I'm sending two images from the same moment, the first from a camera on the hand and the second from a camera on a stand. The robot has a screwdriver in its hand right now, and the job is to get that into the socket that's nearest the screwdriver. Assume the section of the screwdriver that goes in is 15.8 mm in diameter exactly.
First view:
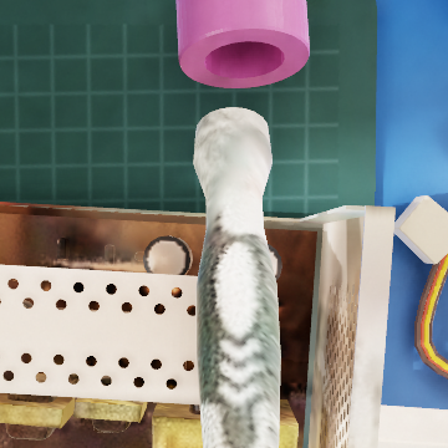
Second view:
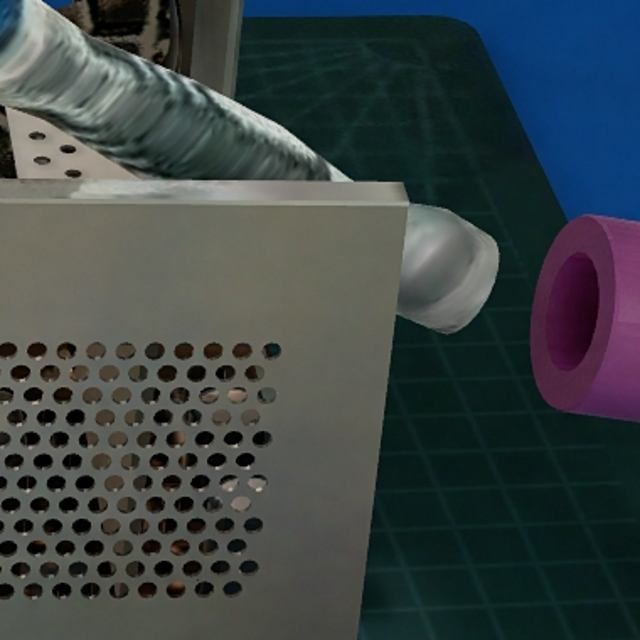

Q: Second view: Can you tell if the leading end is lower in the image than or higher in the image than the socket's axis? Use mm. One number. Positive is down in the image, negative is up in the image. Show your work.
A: Leading end at (468, 286), socket at (572, 312)
Gap along the axis ≈ 14.7 mm
Pushed straight in, it lands at (564, 300)
Its miss has a component of 10.5 px up in the image
Scale that way ≈ 7.26 px/mm
Offset = 10.5 / 7.26 = 1.4 mm
Answer: -1.4

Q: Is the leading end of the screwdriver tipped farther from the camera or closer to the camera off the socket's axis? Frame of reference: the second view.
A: farther

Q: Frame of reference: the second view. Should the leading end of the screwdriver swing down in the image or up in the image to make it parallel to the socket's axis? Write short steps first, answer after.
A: Leading end at (468, 286)
50 mm back along its center line: (172, 133)
If it were straight, that would be at (125, 235)
The difference has a component of 107.2 px up in the image
At about 7.57 px/mm, that's 107.2 / 7.57 = 14.2 mm
Its rear end leans asin(14.2 / 50) = 16° that way, so its leading end points down in the image
Answer: up

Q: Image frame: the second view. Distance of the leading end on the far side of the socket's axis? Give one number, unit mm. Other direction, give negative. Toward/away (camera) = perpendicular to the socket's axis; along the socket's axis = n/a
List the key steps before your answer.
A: The second view: leading end at (468, 286), socket at (572, 312)
The first view: leading end at (232, 129), socket at (244, 60)
Let g be the gap along the axis, d the offset away from the second view's camera, and s the offset downward in the second view
s ≈ -1.4 mm
In the second view it looks 14.6 mm out along the axis: 0.91 g + 0.42 d = 14.6
In the first view it looks -3.4 mm across the axis (right is positive): -0.91 d + 0.42 s = -3.4
Solving: g = 14.6 mm, d = 3.1 mm
Answer: 3.1
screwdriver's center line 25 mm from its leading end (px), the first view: (234, 233)
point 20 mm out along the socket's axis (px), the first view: (249, 152)
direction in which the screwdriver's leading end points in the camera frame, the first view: [-0.01, -0.90, 0.44]
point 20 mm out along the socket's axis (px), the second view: (439, 292)
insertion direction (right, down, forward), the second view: [0.91, 0.14, 0.40]
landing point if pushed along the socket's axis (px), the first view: (228, 62)

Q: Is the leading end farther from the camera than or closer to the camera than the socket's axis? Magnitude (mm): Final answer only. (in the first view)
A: 0.0 mm

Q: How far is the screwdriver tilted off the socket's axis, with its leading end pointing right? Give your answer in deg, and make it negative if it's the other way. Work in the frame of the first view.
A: 1
